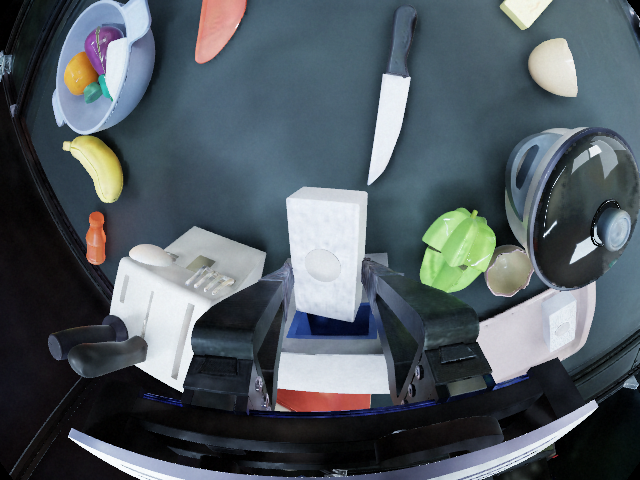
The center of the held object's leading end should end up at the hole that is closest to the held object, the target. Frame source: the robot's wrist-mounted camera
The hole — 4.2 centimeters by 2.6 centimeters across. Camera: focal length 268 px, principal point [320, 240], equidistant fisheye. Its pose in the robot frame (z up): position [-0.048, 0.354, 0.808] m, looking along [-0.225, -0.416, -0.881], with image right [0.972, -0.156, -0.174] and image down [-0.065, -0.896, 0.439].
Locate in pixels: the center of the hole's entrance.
[333, 320]
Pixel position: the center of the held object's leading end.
[329, 306]
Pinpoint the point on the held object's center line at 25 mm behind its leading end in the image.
[328, 273]
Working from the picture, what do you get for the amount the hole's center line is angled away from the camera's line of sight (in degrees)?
48°
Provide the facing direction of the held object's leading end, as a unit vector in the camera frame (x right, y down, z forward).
[0.03, 0.89, 0.46]
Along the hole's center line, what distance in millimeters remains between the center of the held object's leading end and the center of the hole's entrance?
3 mm
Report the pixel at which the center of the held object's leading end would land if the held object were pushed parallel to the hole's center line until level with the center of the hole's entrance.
[329, 309]
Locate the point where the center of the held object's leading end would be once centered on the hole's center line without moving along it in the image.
[333, 316]
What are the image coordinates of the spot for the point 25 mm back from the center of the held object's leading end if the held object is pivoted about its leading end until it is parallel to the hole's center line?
[323, 272]
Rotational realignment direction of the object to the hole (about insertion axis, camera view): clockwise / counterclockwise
counterclockwise
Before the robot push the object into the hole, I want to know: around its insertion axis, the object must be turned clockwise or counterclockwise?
Counterclockwise
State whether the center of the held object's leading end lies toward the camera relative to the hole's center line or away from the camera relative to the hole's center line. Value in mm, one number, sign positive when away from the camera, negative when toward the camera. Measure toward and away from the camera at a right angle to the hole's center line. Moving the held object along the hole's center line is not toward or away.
+11
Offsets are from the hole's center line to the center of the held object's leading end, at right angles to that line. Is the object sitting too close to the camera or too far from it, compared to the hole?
Too far
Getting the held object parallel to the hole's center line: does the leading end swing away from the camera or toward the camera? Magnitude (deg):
Toward, 3°
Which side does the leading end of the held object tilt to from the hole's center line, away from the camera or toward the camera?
Away
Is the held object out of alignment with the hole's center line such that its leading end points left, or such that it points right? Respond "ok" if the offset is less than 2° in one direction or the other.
Left
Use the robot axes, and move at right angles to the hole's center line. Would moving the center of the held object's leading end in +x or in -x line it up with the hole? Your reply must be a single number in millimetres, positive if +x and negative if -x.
+4
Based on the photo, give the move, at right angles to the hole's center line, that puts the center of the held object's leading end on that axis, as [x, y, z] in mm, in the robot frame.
[3.9, 0.0, 9.9]
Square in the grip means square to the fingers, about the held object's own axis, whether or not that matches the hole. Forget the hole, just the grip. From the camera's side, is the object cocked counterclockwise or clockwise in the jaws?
clockwise
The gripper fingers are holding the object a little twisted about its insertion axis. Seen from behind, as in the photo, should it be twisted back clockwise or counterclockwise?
Counterclockwise
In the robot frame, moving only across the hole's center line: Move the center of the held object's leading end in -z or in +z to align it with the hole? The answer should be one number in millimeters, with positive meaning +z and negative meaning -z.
+10
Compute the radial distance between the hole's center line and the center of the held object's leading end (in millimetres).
11 mm
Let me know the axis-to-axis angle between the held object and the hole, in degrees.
8°
